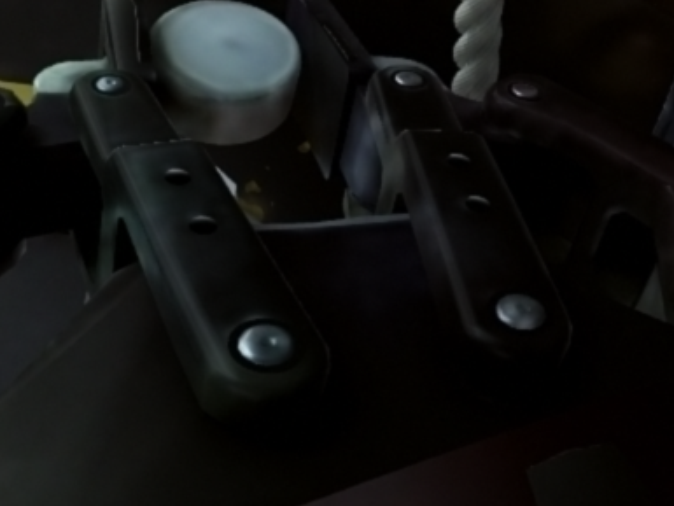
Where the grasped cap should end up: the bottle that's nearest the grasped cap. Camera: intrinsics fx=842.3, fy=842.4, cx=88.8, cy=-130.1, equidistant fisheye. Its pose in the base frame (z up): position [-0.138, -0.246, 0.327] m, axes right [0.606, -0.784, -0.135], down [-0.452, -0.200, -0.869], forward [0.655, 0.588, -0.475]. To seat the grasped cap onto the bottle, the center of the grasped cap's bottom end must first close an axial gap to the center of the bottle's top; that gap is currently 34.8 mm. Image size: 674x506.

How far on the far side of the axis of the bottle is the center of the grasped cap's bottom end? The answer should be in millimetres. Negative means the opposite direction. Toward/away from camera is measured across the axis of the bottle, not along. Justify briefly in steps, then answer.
Bottom at [217, 90], bottle at [183, 198]
Gap along the axis ≈ 34.8 mm
Pushed straight on, it lands at [222, 200]
Its miss has a component of 5.6 px closer to the camera
Scale that way ≈ 3.44 px/mm
Offset = 5.6 / 3.44 = 1.6 mm
=> -1.6

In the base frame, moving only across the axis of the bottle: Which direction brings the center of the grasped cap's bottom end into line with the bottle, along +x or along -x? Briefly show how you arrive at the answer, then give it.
Move right ≈ -8.6 mm, along [0.58, -0.82, 0.00]
Move farther from the camera ≈ 1.6 mm, along [0.82, 0.58, 0.00]
x: -8.6 × 0.58 + 1.6 × 0.82 = -3.7 mm
=> -x

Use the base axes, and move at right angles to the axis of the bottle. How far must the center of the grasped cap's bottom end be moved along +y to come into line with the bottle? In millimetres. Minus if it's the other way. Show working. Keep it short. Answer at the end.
Move right ≈ -8.6 mm, along [0.58, -0.82, 0.00]
Move farther from the camera ≈ 1.6 mm, along [0.82, 0.58, 0.00]
y: -8.6 × -0.82 + 1.6 × 0.58 = 8.0 mm
=> 8.0

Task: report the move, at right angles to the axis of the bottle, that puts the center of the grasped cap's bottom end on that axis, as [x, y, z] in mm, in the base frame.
[-3.7, 8.0, 0.0]

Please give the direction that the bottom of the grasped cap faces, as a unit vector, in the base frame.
[-0.09, 0.13, -0.99]

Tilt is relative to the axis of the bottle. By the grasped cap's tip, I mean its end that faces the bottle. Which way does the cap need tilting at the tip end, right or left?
Right

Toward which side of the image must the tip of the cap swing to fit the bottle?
Right

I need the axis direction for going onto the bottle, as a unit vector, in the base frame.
[0.00, 0.00, -1.00]

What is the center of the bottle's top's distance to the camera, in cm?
19.3 cm

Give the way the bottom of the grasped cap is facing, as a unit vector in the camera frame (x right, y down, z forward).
[-0.03, 0.87, 0.49]

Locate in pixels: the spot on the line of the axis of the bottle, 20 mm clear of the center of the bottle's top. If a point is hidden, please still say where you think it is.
[177, 138]

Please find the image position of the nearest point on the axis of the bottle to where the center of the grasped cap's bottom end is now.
[172, 88]
